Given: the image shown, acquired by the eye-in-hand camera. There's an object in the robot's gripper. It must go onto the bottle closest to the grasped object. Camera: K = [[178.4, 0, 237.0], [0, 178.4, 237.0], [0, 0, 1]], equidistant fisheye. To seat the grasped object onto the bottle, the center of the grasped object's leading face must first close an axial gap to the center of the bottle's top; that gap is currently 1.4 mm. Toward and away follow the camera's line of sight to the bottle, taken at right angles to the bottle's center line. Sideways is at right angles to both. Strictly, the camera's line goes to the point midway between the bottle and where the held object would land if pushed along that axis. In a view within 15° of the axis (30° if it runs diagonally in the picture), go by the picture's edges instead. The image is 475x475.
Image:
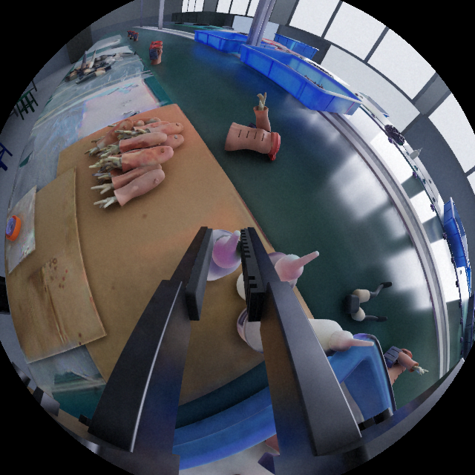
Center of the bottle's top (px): (225, 244)
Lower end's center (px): (226, 254)
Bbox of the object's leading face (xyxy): [212, 241, 240, 268]
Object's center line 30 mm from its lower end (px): (234, 236)
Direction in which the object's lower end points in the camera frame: [-0.18, 0.34, 0.92]
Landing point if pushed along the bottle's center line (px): (225, 255)
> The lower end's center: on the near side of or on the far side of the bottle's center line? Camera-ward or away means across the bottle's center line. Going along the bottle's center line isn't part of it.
Near side
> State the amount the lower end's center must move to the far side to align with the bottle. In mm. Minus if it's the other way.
6.1
